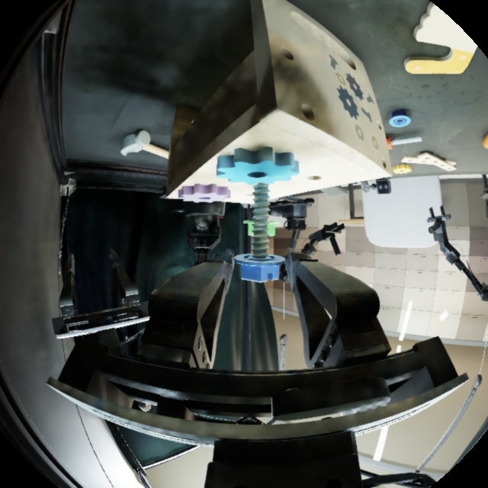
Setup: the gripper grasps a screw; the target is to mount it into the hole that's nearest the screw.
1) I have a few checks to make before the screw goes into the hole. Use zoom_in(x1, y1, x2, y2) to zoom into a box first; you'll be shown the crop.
zoom_in(180, 160, 300, 280)
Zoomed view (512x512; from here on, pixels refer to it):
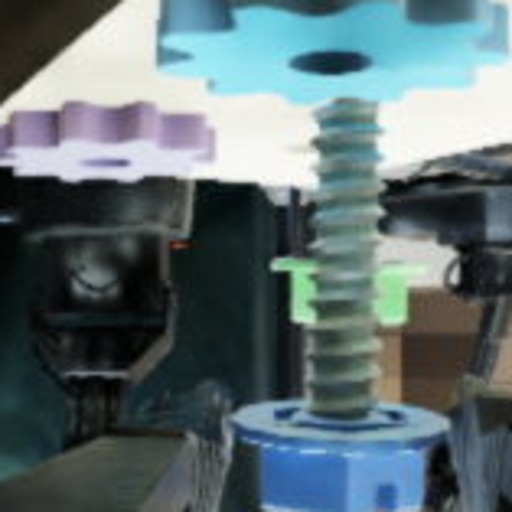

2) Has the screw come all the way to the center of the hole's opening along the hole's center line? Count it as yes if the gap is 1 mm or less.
no
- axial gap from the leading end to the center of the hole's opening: 6.9 mm

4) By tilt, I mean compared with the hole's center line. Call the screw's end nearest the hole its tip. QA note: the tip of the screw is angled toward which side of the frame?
Right

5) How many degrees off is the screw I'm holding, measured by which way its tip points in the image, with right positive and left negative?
2°
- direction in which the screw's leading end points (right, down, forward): [0.02, -0.99, -0.12]
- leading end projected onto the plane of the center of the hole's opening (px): x=344, y=63
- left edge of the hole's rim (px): x=287, y=64

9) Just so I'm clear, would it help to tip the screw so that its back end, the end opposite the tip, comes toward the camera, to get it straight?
Yes

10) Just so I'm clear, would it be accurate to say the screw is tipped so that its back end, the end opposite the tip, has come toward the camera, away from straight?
No

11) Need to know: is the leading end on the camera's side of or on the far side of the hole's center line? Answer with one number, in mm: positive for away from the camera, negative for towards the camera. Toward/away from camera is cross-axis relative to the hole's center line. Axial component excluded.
0.0

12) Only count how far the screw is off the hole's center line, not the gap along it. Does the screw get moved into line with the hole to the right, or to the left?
left
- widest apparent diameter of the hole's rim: 88 px
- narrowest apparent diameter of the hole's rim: 25 px
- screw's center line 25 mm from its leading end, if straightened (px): x=348, y=273
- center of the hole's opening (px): x=331, y=63
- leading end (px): x=345, y=107
